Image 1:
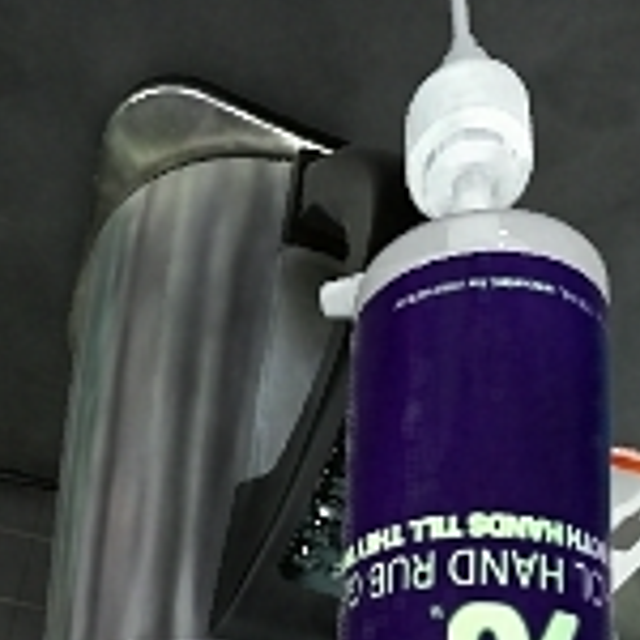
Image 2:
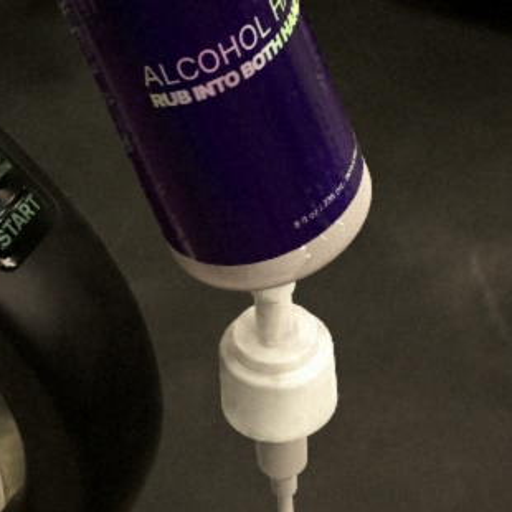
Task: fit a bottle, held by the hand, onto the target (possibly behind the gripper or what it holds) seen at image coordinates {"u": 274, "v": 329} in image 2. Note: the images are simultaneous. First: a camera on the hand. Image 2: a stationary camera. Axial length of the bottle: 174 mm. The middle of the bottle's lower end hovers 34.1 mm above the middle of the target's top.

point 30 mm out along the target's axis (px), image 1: (476, 280)
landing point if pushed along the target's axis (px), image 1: (469, 180)
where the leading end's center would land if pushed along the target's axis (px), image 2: (281, 328)
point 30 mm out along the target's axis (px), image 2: (268, 237)
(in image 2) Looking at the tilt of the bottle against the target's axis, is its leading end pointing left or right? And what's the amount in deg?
15° right
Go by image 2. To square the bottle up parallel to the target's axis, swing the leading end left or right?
left
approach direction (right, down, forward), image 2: [0.04, 0.70, 0.71]
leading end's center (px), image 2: (274, 223)
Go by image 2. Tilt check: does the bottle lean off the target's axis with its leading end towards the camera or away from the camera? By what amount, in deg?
2° towards
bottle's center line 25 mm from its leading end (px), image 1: (475, 402)
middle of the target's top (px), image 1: (470, 187)
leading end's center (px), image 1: (476, 287)
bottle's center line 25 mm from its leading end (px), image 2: (241, 143)
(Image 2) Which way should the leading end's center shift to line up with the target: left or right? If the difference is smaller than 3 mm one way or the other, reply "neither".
neither
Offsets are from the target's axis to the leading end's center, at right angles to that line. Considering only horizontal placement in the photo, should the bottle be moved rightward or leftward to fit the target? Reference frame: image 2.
It should be moved leftward.
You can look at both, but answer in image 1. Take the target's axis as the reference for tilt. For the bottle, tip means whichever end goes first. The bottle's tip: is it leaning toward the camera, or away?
toward
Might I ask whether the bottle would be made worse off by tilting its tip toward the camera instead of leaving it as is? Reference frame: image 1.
Yes
